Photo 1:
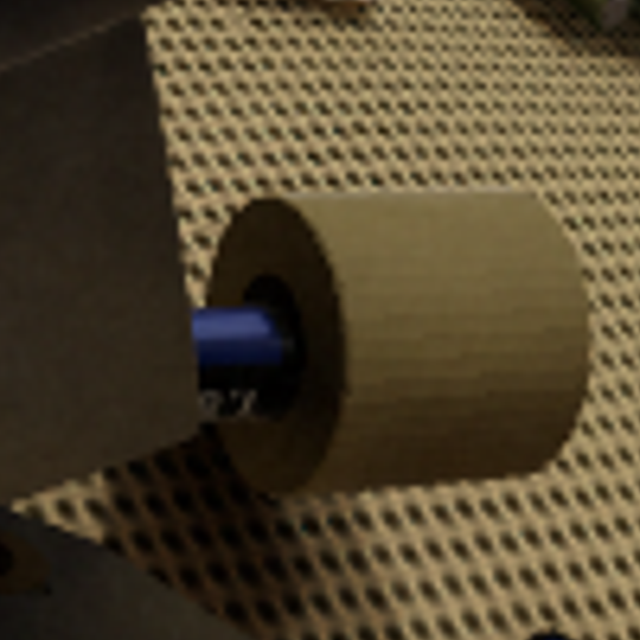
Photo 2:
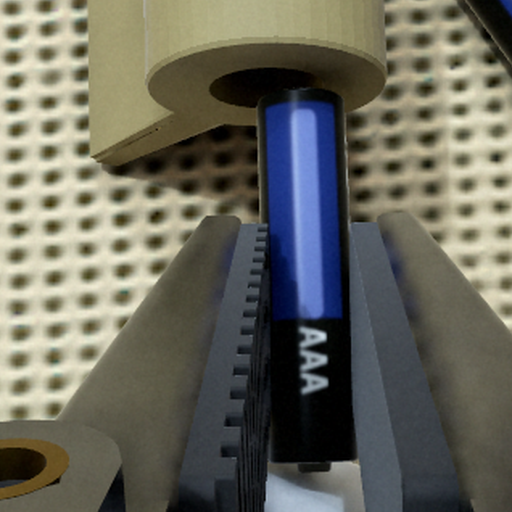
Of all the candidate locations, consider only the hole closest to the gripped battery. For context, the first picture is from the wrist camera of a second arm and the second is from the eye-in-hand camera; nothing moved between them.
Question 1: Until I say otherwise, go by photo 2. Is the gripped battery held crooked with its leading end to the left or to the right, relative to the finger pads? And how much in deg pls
1° left

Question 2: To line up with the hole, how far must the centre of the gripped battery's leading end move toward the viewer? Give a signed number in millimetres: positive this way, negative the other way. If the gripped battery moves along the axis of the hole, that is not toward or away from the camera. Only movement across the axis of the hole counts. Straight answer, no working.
-2.0

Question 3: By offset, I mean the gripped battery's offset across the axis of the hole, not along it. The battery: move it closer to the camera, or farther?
Farther

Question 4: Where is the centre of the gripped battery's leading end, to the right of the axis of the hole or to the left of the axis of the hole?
right

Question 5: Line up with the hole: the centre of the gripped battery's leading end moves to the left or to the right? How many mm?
4.0 mm left
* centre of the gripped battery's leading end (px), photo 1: [273, 361]
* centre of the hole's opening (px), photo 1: [269, 346]
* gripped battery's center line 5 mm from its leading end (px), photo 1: [232, 363]
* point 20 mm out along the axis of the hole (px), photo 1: [99, 355]
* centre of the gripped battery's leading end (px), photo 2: [300, 99]
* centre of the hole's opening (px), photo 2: [267, 89]
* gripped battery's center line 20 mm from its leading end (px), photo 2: [306, 263]
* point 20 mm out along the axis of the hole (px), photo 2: [272, 250]
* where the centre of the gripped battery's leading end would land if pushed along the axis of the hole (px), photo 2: [299, 82]
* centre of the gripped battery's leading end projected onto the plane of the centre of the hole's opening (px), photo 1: [291, 360]
